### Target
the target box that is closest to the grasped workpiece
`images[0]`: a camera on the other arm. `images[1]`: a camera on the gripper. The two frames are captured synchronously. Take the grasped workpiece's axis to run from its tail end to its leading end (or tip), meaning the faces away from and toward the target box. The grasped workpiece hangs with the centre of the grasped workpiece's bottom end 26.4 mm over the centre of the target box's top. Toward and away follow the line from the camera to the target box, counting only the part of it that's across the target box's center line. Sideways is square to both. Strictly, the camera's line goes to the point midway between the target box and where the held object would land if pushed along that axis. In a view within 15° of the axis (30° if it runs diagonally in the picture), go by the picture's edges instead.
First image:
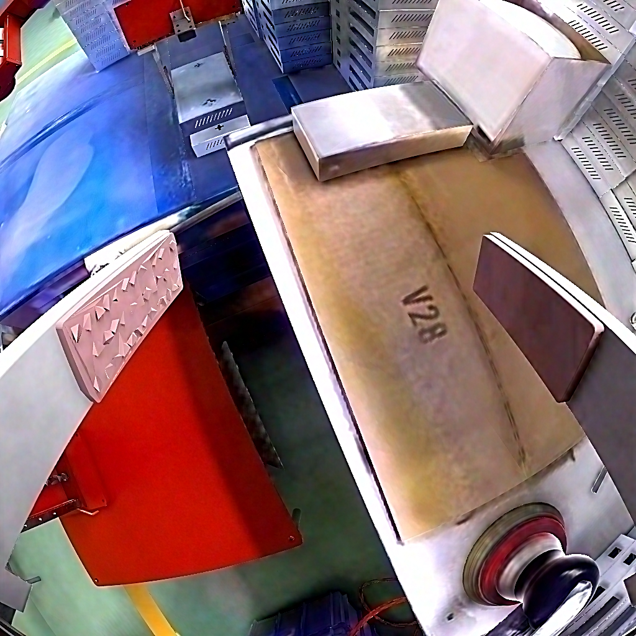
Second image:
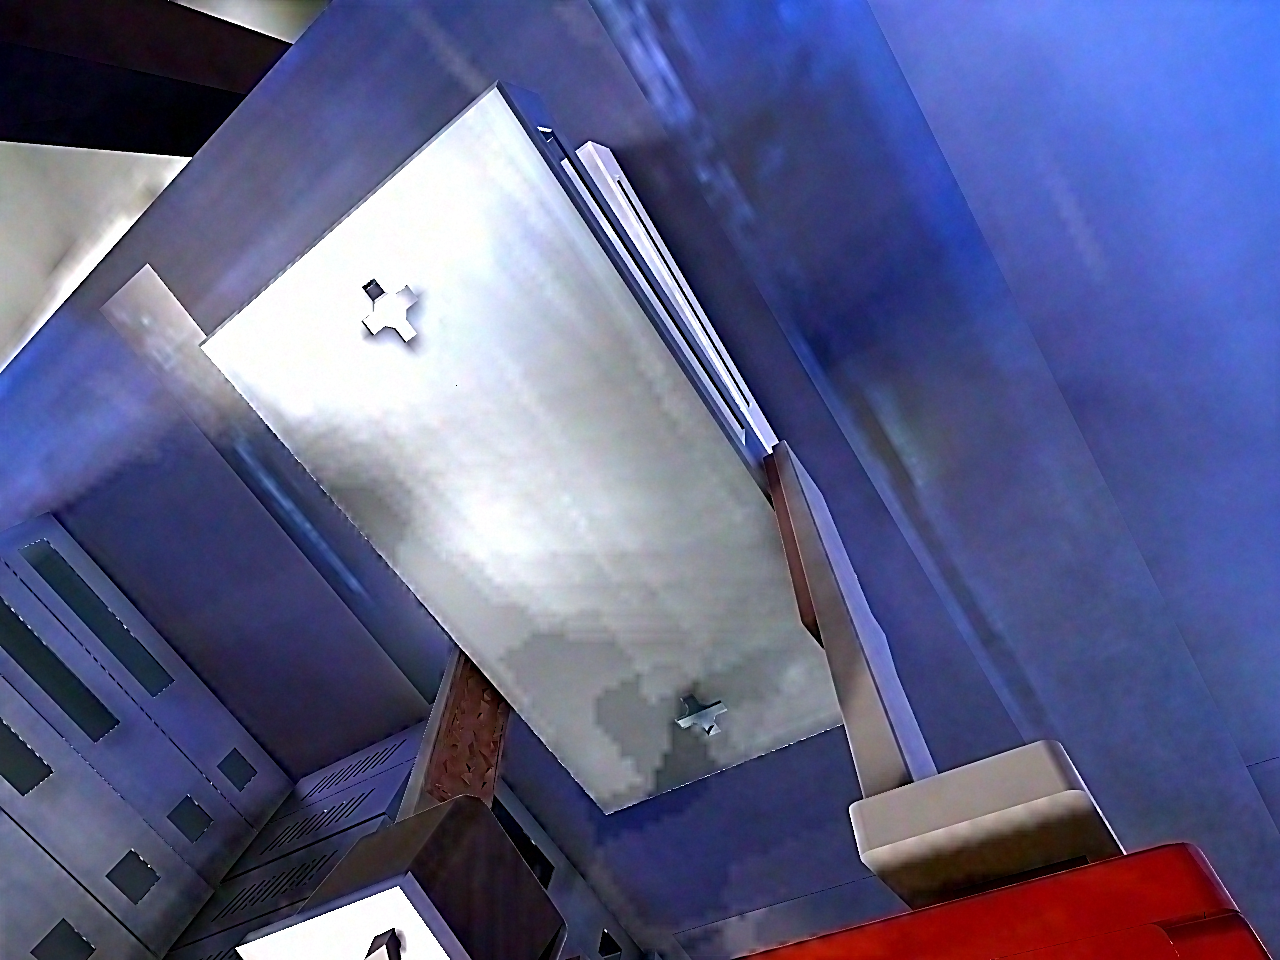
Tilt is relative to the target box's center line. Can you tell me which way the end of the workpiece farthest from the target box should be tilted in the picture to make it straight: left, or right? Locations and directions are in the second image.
Left

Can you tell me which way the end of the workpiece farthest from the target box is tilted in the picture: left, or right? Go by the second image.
Right

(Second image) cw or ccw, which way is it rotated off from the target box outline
ccw

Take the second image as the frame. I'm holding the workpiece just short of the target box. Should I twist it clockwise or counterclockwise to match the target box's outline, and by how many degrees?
Clockwise, 2 degrees.

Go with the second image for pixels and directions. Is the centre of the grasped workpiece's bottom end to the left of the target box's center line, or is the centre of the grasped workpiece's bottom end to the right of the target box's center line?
Left

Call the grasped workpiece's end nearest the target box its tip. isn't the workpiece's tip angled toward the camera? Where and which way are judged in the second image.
yes

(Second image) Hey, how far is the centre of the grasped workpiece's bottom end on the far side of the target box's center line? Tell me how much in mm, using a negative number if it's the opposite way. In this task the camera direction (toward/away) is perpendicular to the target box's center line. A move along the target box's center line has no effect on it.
-5.7

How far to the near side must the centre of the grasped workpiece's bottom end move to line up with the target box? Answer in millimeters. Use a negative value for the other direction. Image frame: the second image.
-5.7
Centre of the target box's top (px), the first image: (212, 104)
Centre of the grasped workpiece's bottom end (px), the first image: (207, 95)
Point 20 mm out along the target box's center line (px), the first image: (209, 95)
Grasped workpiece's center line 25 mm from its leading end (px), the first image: (203, 83)
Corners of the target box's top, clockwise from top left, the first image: (182, 88), (231, 70), (250, 125), (191, 146)
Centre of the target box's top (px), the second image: (611, 473)
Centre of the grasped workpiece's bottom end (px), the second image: (587, 483)
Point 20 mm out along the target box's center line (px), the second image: (598, 498)
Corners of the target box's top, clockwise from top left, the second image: (341, 322), (588, 138), (869, 619), (627, 718)
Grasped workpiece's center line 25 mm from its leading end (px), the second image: (566, 525)
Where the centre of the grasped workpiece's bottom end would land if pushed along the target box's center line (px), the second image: (606, 451)
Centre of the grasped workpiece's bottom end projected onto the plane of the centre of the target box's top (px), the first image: (211, 107)

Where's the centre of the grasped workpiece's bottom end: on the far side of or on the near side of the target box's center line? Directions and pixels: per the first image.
Near side

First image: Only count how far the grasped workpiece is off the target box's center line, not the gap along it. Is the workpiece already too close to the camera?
Yes

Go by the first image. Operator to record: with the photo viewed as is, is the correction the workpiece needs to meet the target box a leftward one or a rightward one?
Rightward

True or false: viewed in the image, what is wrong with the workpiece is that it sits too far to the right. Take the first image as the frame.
False
